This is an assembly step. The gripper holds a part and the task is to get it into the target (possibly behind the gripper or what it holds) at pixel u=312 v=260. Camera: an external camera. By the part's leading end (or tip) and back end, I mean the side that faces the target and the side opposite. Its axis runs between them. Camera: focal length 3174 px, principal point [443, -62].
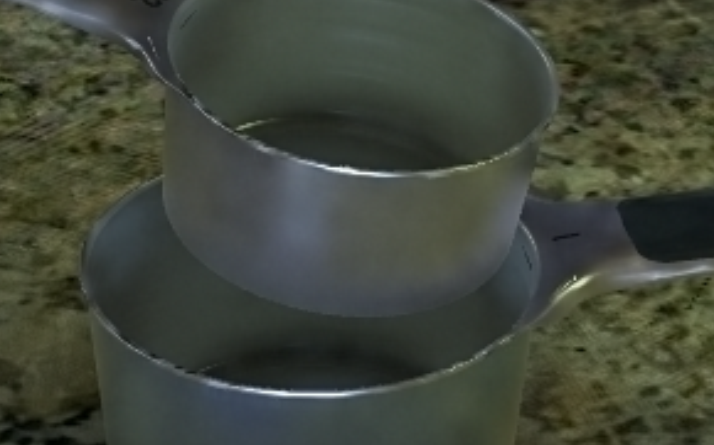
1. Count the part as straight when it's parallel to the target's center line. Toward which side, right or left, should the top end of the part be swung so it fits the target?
left
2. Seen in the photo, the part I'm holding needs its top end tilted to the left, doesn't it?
Yes
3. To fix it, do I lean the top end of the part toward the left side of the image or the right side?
Left side
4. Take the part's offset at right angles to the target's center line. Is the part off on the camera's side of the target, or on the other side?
the other side
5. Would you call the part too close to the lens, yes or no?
No
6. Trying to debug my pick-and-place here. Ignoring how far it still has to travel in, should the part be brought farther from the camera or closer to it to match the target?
Closer
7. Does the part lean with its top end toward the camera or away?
toward
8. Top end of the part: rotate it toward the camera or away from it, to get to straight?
Away
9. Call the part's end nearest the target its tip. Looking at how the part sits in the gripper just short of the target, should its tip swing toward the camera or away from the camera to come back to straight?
Its tip should swing 3° toward the camera.
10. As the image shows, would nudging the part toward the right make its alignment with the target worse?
Yes
